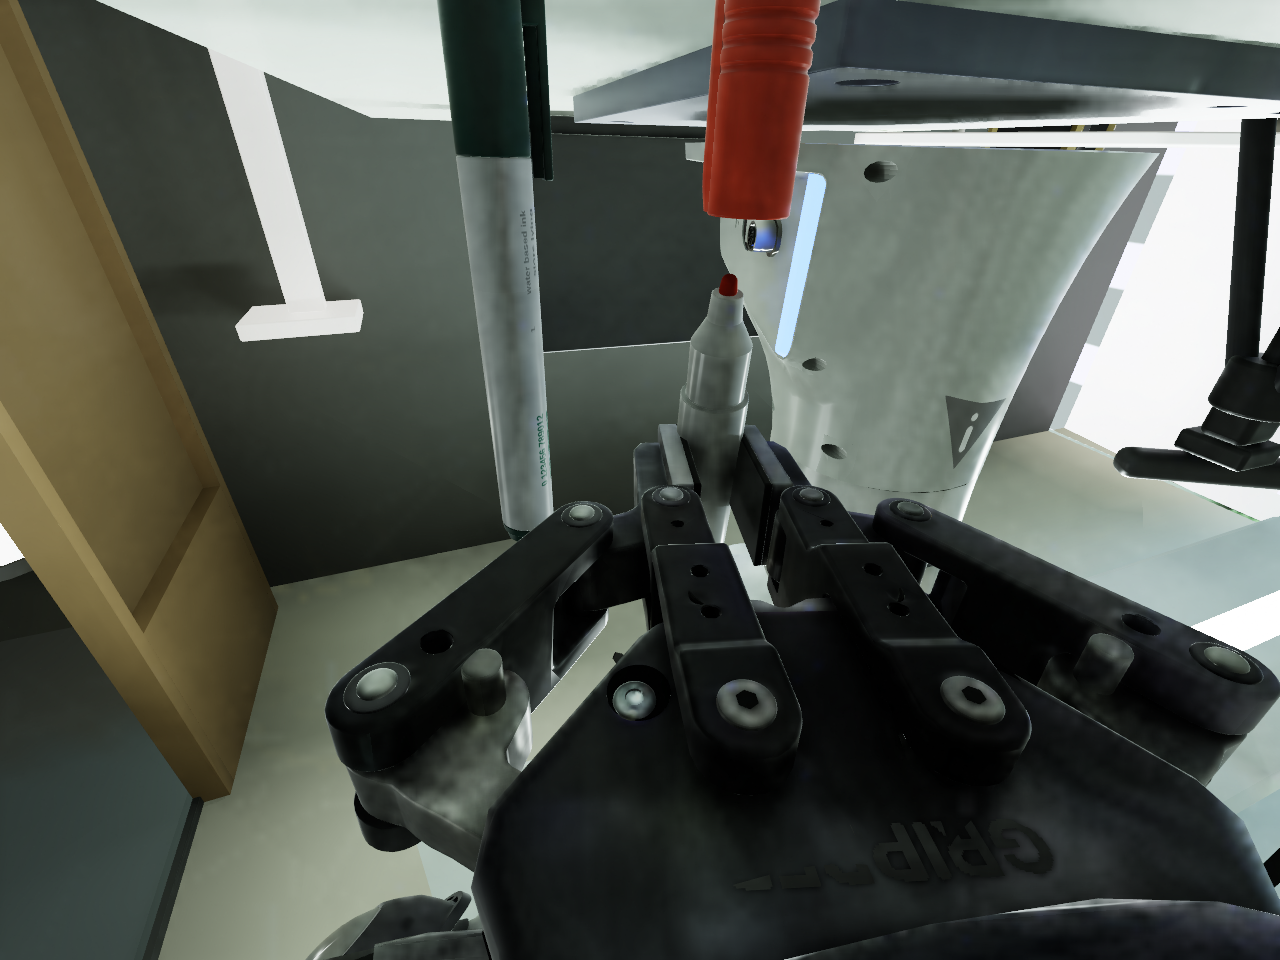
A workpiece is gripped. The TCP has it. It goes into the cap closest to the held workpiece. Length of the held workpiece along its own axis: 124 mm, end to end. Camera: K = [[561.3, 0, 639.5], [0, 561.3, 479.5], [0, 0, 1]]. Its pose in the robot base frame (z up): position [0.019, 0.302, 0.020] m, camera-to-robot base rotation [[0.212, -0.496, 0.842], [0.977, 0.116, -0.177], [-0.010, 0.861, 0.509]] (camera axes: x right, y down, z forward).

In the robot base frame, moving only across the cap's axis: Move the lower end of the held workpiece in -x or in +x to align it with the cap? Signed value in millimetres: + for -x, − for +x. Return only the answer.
-1.7

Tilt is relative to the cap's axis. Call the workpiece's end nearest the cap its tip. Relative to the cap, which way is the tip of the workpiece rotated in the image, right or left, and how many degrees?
Right, 3 degrees

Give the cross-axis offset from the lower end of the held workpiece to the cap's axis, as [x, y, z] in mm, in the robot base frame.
[1.7, 2.3, 0.0]

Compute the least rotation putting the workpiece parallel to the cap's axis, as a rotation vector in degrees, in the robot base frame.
[-3, -10, 0]

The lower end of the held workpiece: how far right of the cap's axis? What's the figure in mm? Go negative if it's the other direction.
-2.4

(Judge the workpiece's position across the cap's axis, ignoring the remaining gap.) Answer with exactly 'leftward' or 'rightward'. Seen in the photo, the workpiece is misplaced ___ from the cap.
leftward

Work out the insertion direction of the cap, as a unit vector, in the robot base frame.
[0.00, 0.00, -1.00]

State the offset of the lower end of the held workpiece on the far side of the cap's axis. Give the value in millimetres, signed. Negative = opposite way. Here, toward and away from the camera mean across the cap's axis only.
-1.6

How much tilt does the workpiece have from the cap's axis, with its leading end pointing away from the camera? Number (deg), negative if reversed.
-11

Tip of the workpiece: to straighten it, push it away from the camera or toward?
Away

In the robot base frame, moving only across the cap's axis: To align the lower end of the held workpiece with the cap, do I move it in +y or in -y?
+y

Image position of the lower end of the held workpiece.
(730, 274)

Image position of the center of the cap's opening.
(747, 214)

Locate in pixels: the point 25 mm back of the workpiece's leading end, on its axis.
(716, 376)

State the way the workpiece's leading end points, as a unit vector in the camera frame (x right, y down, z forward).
[0.02, -0.75, -0.66]

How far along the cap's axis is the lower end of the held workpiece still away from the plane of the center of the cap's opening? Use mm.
11.6 mm

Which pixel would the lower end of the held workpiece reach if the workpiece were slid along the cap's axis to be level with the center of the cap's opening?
(735, 215)
